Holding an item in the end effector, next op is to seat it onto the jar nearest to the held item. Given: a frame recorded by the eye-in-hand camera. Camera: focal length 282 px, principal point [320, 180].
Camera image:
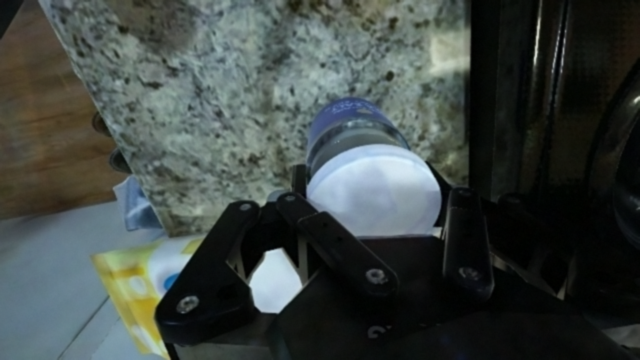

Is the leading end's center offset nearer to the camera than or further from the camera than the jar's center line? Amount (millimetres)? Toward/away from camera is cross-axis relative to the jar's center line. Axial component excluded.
Further, 2.9 mm
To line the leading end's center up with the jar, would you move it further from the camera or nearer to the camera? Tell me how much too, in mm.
Nearer, 2.9 mm
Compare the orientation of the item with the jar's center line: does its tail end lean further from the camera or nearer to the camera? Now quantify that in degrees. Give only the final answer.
Further, 9 degrees
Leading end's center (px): [368, 201]
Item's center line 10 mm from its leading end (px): [372, 214]
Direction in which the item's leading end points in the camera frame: [-0.05, -0.56, 0.82]
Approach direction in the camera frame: [-0.01, -0.43, 0.90]
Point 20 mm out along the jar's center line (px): [368, 202]
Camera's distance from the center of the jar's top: 15.8 cm
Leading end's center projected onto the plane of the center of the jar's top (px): [364, 188]
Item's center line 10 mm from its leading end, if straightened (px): [372, 212]
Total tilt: 9 degrees
